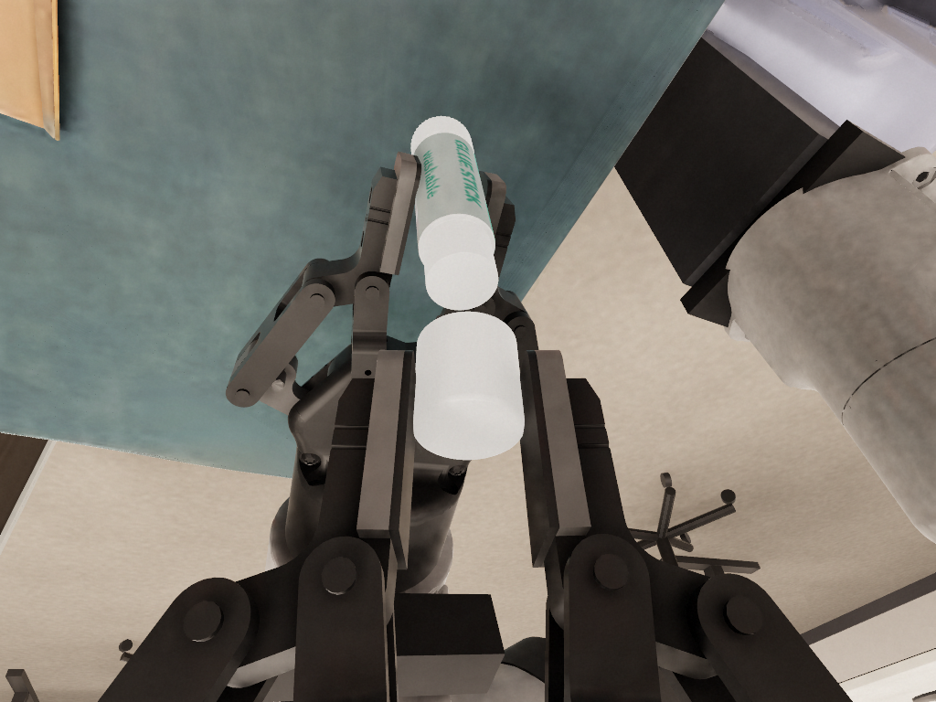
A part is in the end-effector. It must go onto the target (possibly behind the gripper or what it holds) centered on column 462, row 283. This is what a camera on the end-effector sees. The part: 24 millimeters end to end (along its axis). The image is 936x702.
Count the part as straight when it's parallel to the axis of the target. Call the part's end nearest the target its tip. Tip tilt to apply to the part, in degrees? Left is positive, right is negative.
+5°
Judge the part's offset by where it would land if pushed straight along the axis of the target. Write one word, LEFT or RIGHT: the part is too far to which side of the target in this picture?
LEFT
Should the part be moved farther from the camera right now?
Yes
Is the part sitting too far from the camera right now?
No
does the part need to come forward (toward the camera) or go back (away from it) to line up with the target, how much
back, 4 mm
